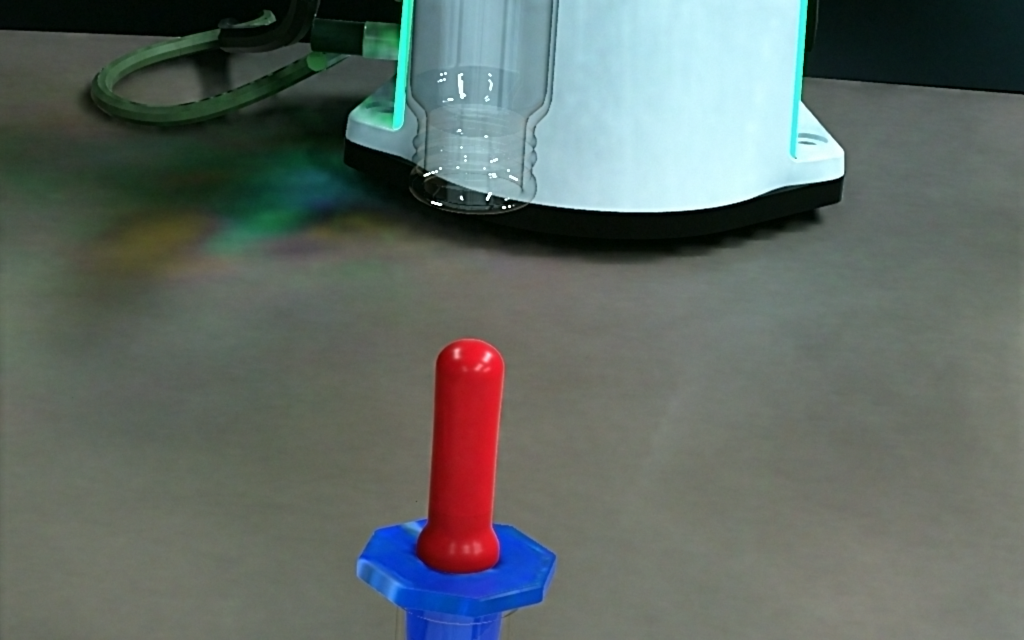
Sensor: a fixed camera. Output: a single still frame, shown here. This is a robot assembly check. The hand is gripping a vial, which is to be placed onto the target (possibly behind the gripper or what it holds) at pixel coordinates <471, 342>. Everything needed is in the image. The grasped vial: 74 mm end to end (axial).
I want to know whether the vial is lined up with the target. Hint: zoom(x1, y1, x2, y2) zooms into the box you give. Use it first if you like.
zoom(260, 0, 750, 490)
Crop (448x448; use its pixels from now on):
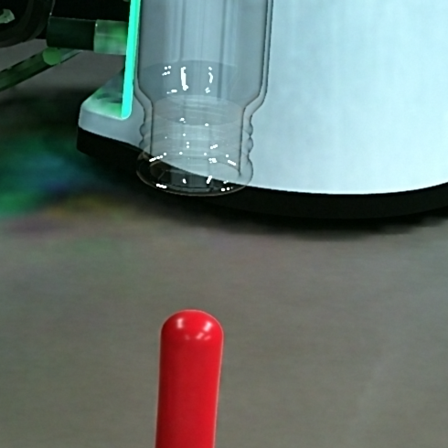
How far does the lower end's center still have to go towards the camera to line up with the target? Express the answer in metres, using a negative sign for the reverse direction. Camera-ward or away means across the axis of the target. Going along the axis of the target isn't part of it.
0.0029
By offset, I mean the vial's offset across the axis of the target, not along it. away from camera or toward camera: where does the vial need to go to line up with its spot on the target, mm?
toward camera, 2.9 mm
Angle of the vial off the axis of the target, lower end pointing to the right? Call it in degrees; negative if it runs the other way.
0
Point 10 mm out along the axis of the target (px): (196,266)
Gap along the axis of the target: 0.0279 m
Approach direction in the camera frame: [-0.07, 0.94, 0.34]
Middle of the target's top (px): (193,313)
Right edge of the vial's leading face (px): (252,179)
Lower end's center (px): (194,176)
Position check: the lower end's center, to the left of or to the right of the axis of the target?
Left
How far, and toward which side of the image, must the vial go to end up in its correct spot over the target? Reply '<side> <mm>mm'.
right 1.6mm
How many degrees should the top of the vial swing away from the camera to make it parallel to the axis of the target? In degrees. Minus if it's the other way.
3
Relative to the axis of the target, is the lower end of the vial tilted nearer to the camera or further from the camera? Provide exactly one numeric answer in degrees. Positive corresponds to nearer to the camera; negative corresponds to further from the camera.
-3
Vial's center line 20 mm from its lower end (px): (199,81)
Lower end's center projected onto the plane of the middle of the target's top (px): (185,307)
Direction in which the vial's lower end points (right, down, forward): [-0.06, 0.92, 0.39]
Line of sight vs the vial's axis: 69 deg
